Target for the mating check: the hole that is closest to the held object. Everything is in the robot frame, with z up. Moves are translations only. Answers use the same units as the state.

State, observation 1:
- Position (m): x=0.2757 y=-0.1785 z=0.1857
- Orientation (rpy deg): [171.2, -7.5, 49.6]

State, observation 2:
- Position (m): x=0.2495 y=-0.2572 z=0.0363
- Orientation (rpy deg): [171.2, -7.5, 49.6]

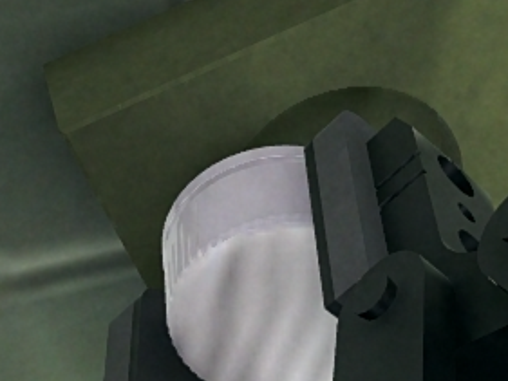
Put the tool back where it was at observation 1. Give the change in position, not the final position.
x=0.0262 y=0.0787 z=0.1494
